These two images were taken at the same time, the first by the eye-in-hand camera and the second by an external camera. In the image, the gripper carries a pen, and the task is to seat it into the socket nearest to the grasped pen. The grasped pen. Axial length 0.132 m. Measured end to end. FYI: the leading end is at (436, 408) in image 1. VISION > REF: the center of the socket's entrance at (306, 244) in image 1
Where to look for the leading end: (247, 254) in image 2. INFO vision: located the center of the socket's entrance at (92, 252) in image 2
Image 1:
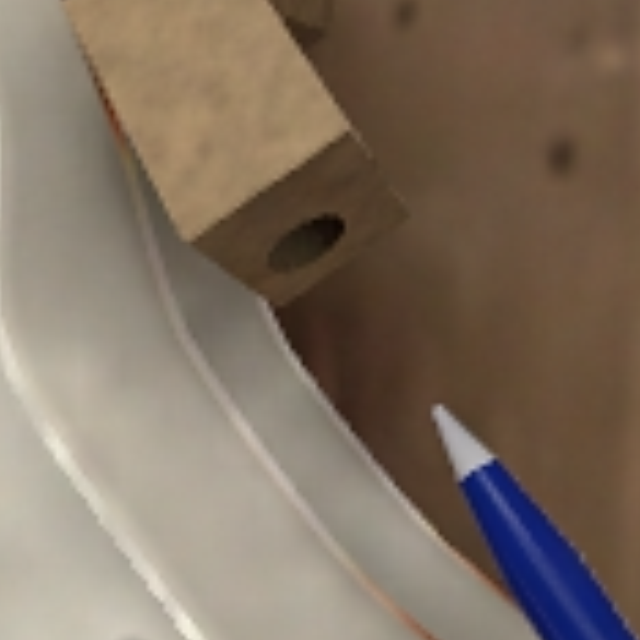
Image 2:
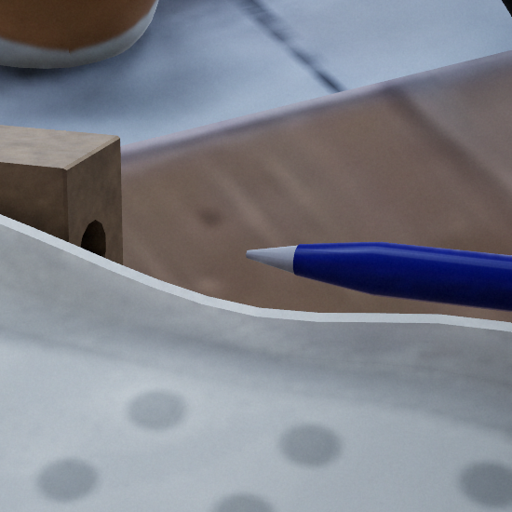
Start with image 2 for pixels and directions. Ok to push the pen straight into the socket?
Not yet. Move the pen 2.5 mm down in the image and 2.0 mm toward the camera. Then slide it straight in.
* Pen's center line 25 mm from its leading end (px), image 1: (571, 614)
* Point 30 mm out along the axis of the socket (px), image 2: (275, 274)
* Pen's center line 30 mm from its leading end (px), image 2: (444, 276)
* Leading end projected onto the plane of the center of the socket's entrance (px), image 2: (99, 236)
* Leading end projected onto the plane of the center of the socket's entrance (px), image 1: (321, 225)
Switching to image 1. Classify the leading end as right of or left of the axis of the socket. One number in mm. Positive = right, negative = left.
2.5
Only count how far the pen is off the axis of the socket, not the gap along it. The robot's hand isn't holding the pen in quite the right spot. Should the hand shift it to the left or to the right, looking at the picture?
It should shift it to the left.
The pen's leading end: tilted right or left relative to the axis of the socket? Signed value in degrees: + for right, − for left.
0
